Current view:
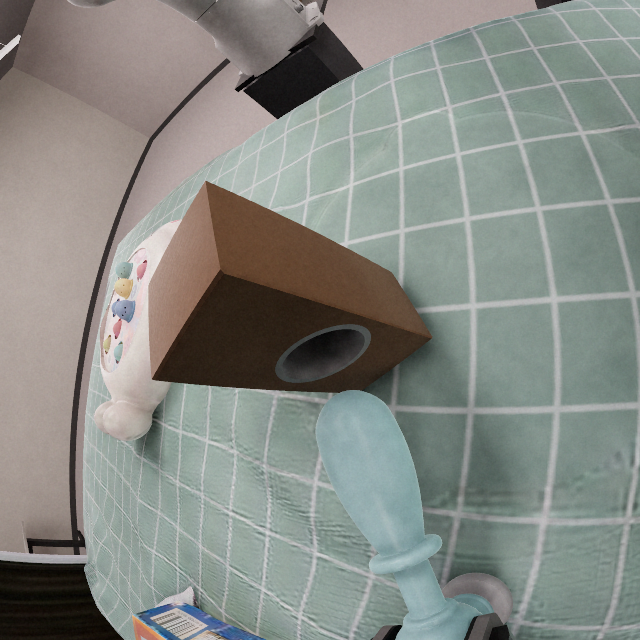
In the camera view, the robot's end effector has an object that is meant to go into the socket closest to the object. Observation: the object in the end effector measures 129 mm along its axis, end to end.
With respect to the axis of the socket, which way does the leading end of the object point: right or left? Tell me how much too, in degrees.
1 deg right
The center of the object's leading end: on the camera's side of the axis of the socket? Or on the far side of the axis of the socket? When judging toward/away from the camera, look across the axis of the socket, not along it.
far side
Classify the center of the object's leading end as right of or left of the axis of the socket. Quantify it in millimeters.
0.4 mm right
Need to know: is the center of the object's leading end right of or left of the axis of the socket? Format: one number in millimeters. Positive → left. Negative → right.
-0.4
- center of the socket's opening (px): [324, 356]
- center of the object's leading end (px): [340, 394]
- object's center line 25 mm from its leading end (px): [364, 452]
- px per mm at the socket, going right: 2.7
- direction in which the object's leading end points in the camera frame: [-0.32, -0.78, 0.53]
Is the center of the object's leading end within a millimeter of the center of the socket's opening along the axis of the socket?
no
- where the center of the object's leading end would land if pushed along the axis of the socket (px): [331, 370]
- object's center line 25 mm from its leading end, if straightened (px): [365, 452]
